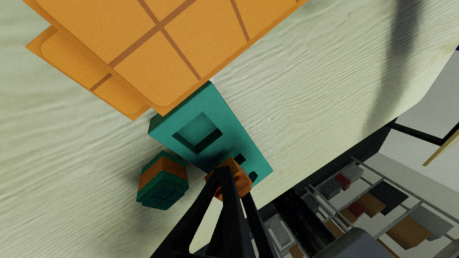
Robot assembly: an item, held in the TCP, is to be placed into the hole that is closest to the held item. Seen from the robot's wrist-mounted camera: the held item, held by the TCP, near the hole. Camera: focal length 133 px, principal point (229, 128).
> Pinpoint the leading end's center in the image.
(225, 173)
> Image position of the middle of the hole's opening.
(229, 162)
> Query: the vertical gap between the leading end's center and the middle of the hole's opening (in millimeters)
16 mm
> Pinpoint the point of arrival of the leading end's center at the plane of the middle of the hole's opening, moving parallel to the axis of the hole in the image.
(220, 162)
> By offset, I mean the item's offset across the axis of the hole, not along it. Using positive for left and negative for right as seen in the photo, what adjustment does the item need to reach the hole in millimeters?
-9 mm
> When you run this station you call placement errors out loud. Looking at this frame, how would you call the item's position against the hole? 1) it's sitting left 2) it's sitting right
1
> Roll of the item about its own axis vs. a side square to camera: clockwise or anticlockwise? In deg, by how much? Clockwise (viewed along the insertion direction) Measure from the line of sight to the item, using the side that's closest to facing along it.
anticlockwise, 15.7°
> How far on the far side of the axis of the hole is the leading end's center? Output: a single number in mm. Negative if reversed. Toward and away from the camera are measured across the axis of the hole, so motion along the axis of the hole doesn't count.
-6
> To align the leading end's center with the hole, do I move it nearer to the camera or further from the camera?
further
